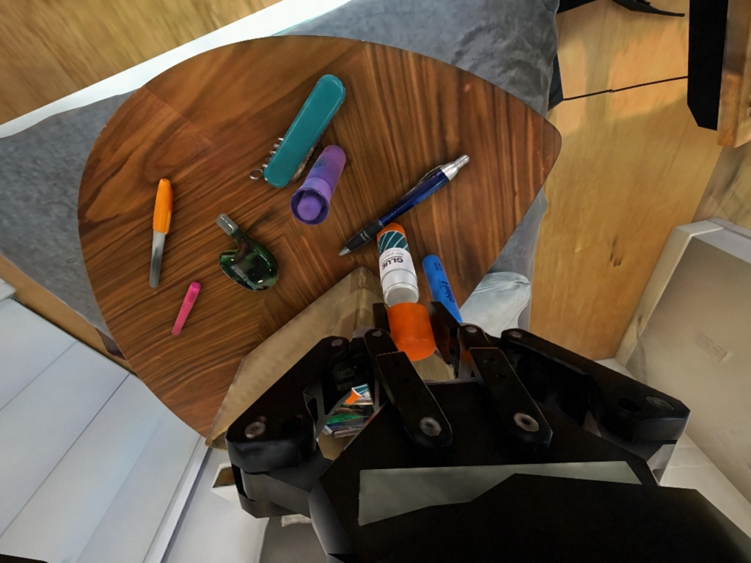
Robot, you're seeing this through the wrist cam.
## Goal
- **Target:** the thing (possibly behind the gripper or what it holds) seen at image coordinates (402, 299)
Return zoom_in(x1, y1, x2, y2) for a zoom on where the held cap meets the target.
zoom_in(350, 250, 480, 380)
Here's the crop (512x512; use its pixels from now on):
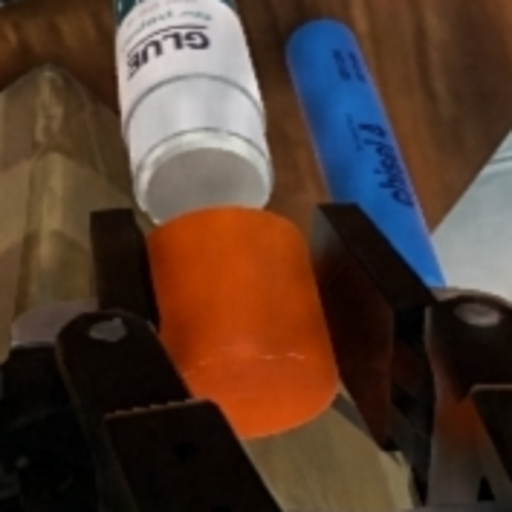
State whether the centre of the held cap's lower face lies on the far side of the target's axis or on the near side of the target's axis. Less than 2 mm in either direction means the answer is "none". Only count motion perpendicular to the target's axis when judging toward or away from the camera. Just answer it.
none
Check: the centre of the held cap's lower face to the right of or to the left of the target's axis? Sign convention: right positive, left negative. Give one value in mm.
0.5
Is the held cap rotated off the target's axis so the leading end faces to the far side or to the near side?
near side
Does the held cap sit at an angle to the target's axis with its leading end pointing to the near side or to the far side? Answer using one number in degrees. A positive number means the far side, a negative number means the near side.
-13
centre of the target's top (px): [206, 194]
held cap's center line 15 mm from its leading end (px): [232, 339]
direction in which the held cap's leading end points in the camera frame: [-0.06, -0.75, 0.66]
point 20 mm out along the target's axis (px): [218, 275]
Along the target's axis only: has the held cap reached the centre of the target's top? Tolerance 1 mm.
no
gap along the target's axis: 17.4 mm
